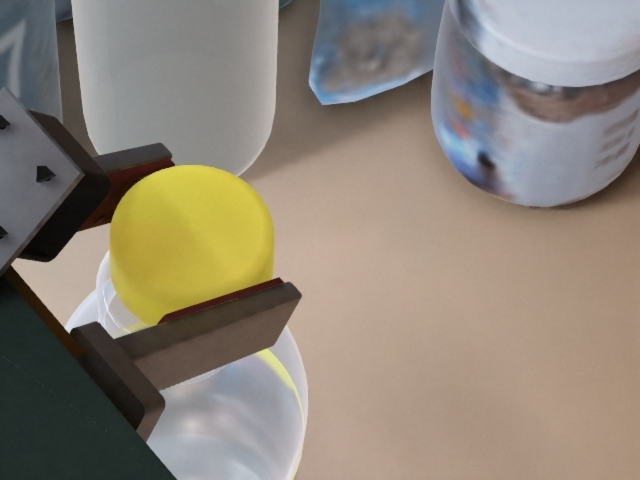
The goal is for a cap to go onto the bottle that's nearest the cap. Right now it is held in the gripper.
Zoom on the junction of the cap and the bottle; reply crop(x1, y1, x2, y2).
crop(80, 90, 380, 390)
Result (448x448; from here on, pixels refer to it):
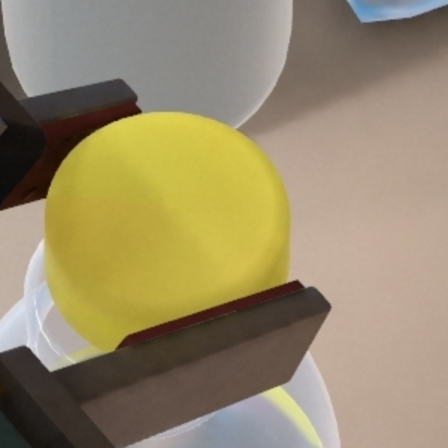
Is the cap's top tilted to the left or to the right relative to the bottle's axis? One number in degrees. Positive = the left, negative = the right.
-1
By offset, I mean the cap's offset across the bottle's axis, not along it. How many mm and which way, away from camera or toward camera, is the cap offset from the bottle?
3.4 mm away from the camera.
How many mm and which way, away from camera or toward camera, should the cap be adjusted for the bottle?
3.4 mm toward the camera.
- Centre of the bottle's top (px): x=135, y=290
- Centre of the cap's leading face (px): x=167, y=262
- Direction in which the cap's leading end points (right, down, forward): [-0.06, 0.53, 0.85]
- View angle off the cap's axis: 31°
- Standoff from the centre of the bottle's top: 3.0 mm
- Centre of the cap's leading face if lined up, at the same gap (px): x=135, y=281
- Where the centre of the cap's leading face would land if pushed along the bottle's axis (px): x=167, y=271
